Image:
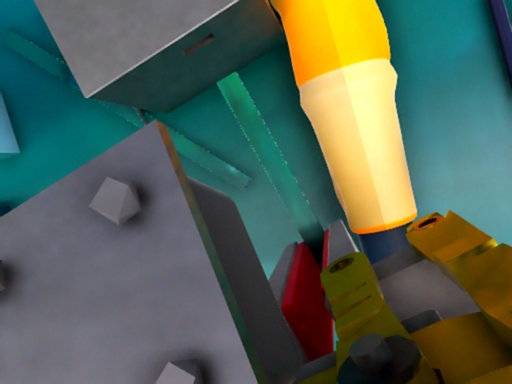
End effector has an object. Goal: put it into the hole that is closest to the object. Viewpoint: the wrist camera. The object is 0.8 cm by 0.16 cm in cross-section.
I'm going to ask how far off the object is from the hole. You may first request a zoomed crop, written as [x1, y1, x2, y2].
[120, 0, 300, 180]
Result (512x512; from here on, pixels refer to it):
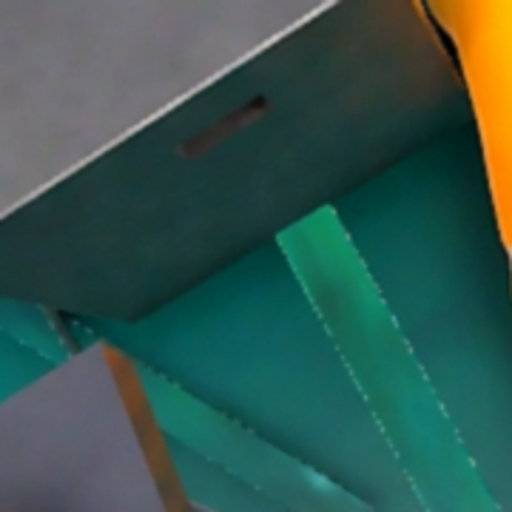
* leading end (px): (302, 219)
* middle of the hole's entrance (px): (224, 128)
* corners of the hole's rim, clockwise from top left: (171, 150), (260, 94), (276, 107), (190, 161)
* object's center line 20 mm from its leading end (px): (379, 358)
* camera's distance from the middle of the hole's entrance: 17.9 cm
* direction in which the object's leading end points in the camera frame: [-0.48, -0.88, 0.02]
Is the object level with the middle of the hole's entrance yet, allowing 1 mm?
no
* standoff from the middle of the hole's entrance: 15.7 mm
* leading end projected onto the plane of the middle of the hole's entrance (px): (244, 110)
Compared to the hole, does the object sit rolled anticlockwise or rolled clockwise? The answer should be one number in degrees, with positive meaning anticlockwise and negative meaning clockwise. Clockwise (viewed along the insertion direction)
-4
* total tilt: 1°
